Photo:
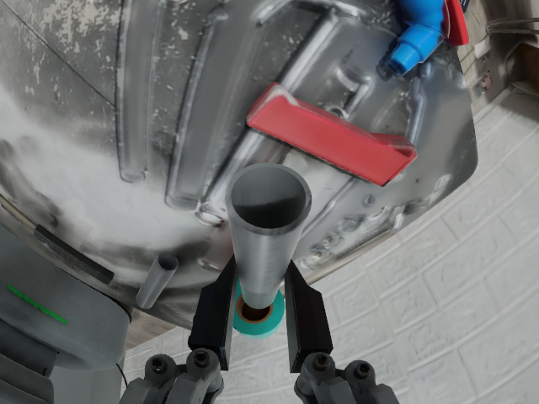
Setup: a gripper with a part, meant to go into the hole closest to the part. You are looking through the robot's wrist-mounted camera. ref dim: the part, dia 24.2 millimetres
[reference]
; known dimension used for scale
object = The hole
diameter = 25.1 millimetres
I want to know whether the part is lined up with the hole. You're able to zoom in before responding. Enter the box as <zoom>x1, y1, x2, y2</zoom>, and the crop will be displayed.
<zoom>210, 220, 330, 340</zoom>
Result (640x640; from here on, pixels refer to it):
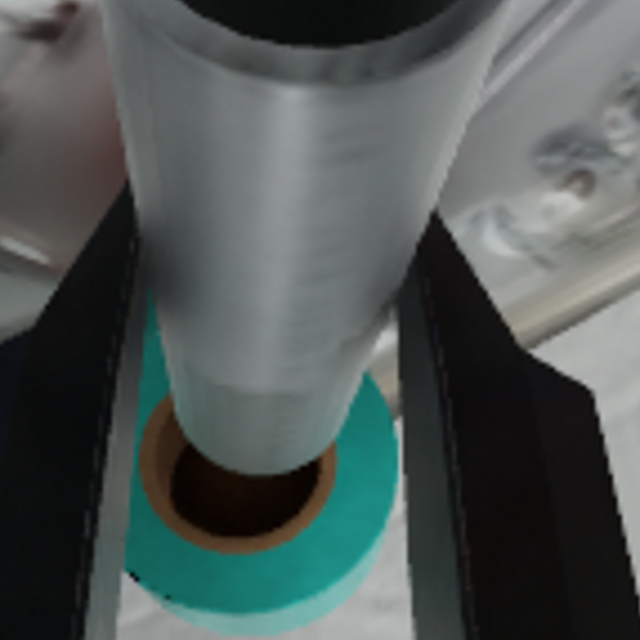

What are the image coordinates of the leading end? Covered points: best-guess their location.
(260, 390)

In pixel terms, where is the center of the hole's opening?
(237, 458)

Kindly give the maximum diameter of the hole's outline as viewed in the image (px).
167 px

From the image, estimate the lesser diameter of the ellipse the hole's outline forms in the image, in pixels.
157 px

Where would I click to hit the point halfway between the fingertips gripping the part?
(275, 193)

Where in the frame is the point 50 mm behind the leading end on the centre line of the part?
(271, 288)

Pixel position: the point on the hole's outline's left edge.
(154, 456)

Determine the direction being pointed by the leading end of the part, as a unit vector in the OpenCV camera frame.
[-0.06, 0.55, 0.83]

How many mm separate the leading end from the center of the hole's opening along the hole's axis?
Can't tell exactly from nearly end-on: about 15 to 36 mm. A look from the side would help.

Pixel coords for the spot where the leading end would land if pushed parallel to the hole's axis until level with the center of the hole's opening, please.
(267, 427)

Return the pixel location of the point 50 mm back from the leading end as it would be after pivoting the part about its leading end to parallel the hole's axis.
(238, 257)

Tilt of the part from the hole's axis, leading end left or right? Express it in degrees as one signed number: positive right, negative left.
-3.9

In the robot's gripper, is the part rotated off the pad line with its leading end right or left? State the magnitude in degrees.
Right, 0.1°

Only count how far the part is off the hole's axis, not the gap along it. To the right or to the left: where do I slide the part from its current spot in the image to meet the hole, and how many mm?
To the left, 4.4 mm

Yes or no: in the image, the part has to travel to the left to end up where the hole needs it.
Yes

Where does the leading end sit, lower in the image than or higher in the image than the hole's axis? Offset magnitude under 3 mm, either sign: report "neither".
Higher

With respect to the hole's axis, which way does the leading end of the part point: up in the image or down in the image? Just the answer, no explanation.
Up
